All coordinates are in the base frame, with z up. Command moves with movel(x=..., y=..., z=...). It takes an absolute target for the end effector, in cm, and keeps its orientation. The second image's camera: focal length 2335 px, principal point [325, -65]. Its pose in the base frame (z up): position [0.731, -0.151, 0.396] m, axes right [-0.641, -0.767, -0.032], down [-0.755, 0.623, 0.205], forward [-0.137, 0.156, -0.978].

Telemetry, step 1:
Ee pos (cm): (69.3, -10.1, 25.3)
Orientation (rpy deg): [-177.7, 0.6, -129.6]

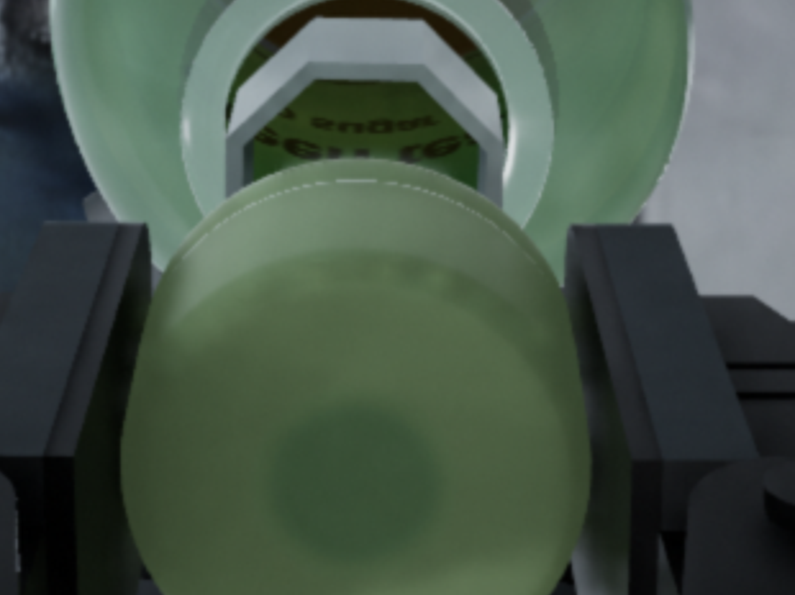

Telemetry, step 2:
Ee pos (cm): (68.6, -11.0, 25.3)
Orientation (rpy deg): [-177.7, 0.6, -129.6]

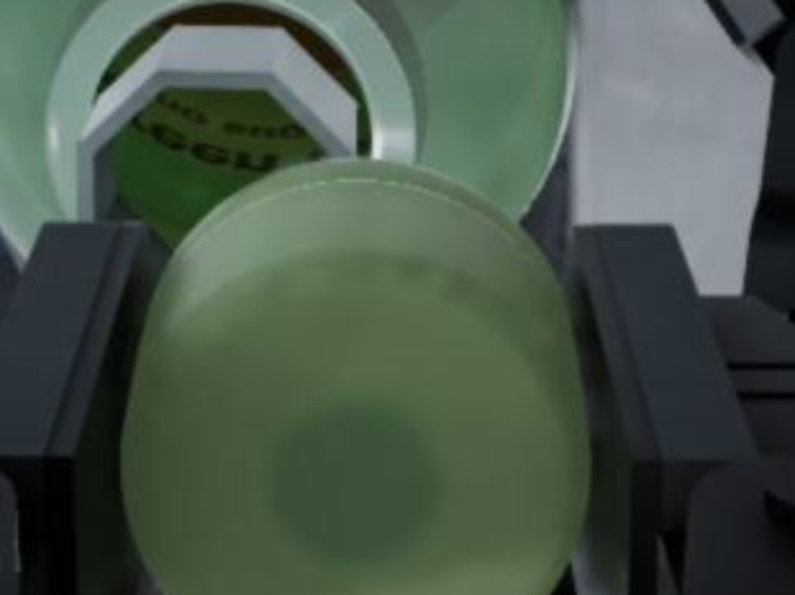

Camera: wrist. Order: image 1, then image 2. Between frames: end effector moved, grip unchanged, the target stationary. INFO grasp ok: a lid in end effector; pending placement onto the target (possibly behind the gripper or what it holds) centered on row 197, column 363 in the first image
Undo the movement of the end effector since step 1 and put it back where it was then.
movel(x=69.3, y=-10.1, z=25.3)
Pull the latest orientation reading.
[-177.7, 0.6, -129.6]
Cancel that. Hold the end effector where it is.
movel(x=68.6, y=-11.0, z=25.3)
